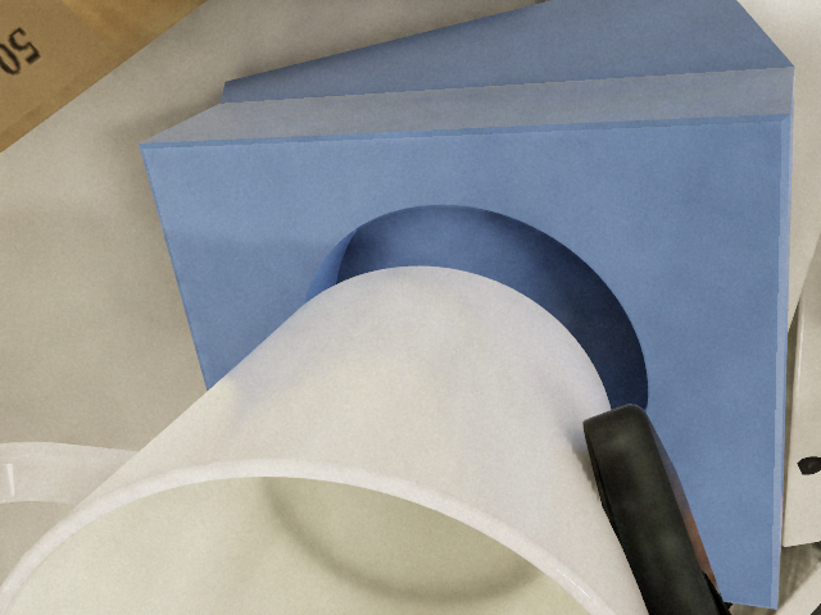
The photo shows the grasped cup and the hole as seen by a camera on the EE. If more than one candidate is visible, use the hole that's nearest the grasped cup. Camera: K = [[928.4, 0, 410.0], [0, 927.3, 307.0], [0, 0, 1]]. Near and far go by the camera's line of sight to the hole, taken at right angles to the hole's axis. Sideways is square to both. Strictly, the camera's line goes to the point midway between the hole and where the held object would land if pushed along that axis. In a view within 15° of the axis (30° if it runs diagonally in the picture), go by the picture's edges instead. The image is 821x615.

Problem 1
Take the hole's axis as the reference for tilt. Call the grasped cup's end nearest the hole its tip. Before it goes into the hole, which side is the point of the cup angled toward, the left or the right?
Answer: It's angled toward the left.

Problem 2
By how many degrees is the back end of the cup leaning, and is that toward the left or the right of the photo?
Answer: 6.3°, toward the right.

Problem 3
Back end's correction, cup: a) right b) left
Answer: b

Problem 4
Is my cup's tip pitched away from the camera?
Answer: Yes.

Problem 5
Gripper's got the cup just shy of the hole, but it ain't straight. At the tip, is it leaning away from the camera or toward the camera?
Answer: Away

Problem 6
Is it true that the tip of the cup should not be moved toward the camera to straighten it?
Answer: No

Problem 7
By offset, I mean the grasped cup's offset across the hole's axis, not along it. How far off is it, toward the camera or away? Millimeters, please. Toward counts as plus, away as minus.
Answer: -4 mm
